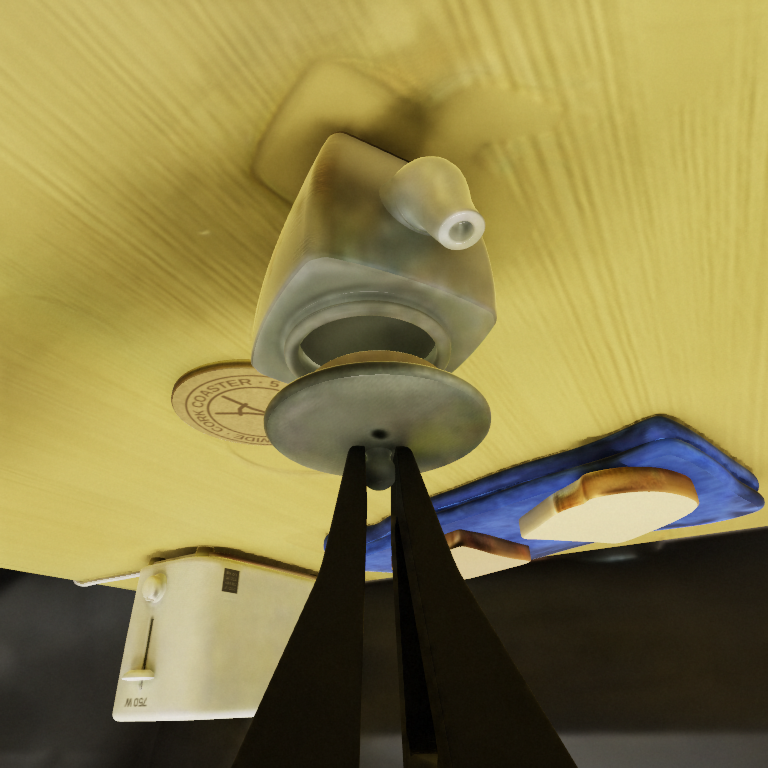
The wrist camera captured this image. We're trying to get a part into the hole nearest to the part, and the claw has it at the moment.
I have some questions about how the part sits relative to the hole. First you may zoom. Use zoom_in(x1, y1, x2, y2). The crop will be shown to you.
zoom_in(190, 230, 520, 560)
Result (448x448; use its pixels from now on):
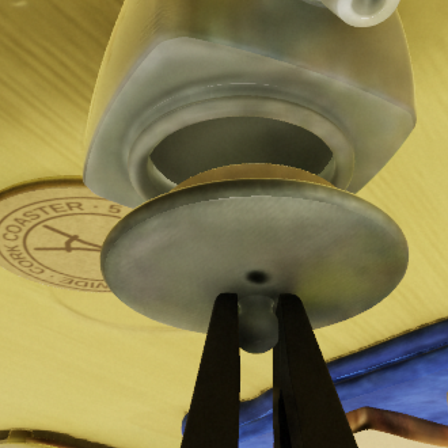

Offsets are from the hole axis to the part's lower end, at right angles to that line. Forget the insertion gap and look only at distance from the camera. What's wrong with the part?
Too close to the camera.

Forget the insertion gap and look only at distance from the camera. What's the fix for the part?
Move it away from the camera.

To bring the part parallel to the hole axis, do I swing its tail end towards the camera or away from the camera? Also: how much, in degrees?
1° away

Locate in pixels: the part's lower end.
(253,218)

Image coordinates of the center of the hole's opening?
(242,178)

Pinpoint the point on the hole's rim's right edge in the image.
(338,177)

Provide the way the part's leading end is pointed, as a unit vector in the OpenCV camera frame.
[-0.03, -0.84, 0.54]

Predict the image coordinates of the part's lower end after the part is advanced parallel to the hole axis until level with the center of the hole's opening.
(252,153)

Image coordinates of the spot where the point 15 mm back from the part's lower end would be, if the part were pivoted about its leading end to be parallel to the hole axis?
(255,290)

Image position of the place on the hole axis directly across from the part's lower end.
(243,241)

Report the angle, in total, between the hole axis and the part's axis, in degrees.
1
